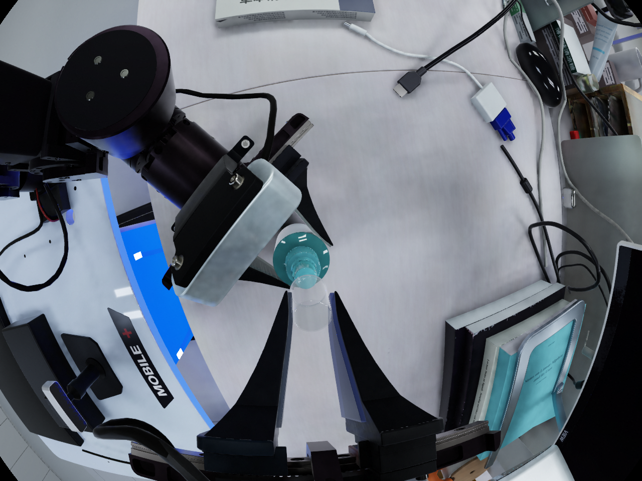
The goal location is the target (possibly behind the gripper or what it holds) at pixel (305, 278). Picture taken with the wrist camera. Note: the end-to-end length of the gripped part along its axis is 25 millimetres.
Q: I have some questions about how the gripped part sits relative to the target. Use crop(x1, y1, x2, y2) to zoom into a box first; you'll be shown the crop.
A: crop(280, 250, 380, 350)
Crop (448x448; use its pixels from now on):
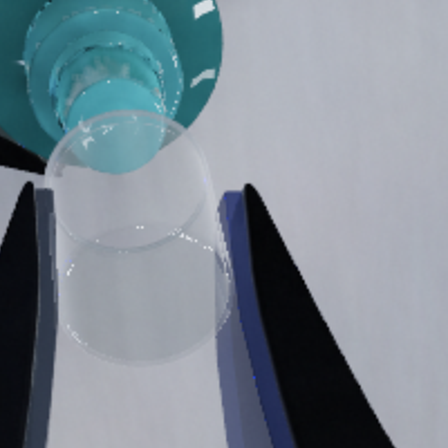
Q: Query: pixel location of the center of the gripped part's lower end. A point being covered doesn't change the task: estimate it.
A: (127, 182)
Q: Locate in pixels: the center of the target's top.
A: (116, 128)
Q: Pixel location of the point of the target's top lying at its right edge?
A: (166, 117)
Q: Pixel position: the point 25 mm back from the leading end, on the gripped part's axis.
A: (145, 300)
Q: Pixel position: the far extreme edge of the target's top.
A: (126, 175)
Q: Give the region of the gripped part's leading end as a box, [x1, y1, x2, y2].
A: [44, 109, 208, 251]
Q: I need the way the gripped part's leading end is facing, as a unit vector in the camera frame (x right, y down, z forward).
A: [-0.12, -0.33, 0.94]
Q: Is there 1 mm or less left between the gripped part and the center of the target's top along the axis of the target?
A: No
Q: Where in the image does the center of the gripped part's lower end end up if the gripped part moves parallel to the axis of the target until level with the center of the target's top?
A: (115, 125)
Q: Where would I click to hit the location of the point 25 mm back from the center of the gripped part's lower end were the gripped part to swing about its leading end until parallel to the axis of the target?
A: (144, 267)
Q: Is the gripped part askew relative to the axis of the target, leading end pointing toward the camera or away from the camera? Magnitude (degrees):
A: Toward, 9°
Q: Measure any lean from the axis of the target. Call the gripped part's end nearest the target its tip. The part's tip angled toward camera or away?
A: toward
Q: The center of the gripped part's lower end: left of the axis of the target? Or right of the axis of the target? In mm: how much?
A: 0 mm
